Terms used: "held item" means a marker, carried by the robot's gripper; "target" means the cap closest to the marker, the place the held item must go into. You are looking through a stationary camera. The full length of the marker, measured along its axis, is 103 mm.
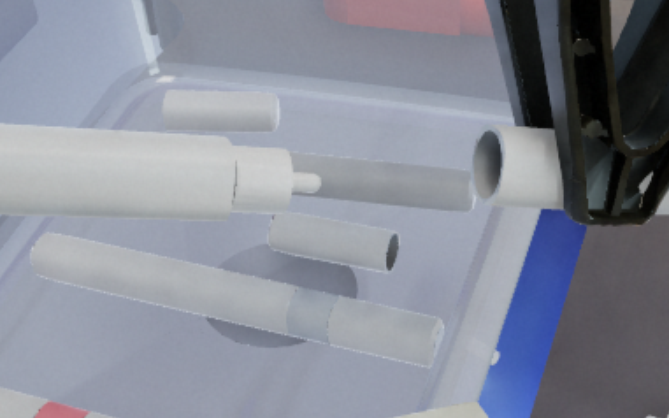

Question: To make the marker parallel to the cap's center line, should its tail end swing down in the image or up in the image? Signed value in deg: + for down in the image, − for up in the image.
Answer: -1
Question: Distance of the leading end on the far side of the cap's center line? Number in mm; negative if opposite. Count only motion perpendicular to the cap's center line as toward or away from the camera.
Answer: 6.6
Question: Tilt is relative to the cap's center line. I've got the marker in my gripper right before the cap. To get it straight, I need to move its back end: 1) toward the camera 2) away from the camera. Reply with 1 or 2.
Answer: 2
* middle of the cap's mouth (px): [487, 164]
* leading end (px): [320, 183]
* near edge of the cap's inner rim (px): [501, 165]
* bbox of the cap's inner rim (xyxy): [473, 130, 501, 198]
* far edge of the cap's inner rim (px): [473, 164]
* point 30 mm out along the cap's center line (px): [308, 152]
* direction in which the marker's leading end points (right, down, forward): [0.93, 0.03, 0.38]
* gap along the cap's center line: 25.7 mm
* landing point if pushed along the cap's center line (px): [469, 192]
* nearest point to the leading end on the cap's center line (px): [334, 154]
